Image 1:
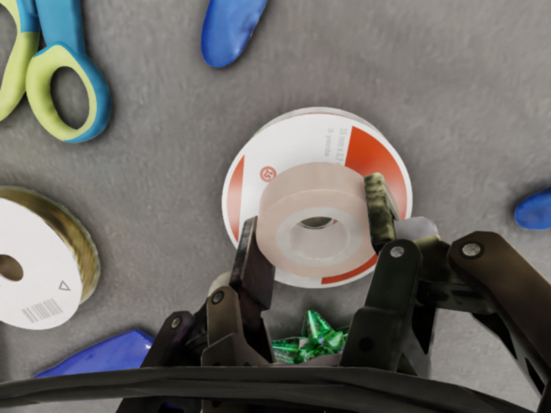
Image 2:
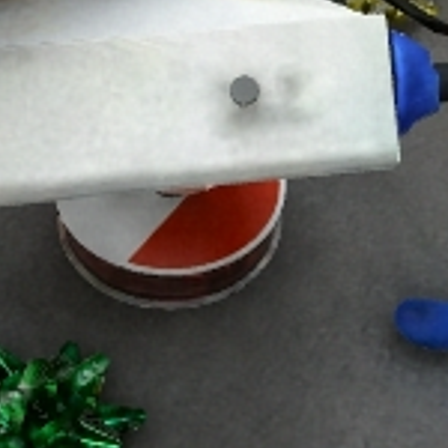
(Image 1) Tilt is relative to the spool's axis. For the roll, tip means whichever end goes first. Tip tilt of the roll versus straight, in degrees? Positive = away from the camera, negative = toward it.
-18°
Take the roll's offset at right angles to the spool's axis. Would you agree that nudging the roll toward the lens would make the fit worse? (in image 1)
Yes
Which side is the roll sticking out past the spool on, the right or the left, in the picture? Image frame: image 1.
right
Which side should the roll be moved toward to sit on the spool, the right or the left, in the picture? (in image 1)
left
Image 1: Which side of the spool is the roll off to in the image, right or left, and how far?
Right, 0.9 mm
